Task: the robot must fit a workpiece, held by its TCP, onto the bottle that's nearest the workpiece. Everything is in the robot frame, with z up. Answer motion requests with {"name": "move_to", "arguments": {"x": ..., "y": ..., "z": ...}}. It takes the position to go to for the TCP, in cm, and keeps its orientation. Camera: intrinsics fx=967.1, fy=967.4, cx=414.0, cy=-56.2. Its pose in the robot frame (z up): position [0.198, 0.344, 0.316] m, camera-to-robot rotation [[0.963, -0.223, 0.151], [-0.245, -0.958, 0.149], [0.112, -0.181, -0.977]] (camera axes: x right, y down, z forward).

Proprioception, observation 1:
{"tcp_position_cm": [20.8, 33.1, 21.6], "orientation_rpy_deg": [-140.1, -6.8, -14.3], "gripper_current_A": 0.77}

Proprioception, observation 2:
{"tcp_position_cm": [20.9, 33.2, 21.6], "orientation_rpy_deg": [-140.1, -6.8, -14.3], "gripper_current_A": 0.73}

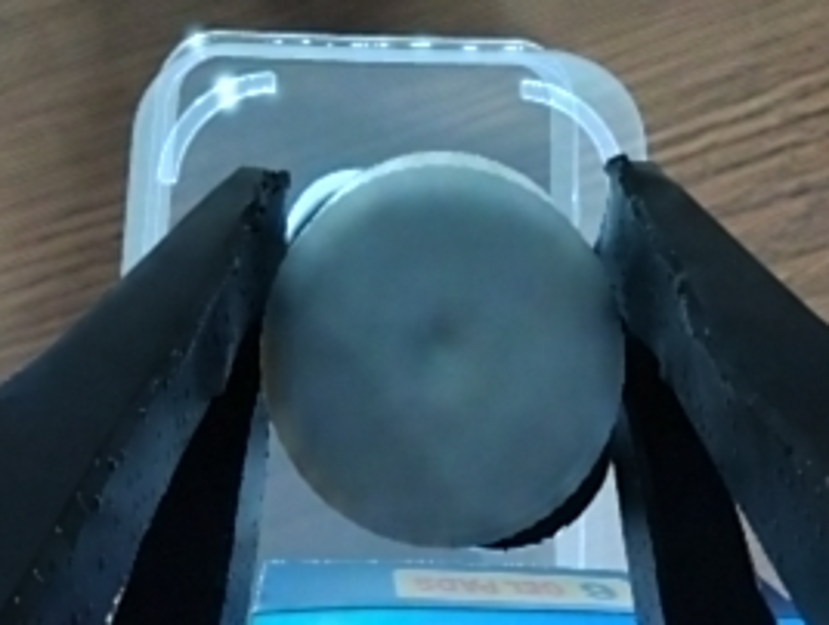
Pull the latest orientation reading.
[-140.1, -6.8, -14.3]

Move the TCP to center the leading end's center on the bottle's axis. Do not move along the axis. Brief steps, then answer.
Now at [20.9, 33.2, 21.6]
Move by [0.4, -1.3, 0.0]
x: 20.9 + 0.4 = 21.3
y: 33.2 - 1.3 = 31.9
z: 21.6 + 0.0 = 21.6
So: {"name": "move_to", "arguments": {"x": 21.3, "y": 31.9, "z": 21.6}}

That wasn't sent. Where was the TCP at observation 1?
[20.8, 33.1, 21.6]
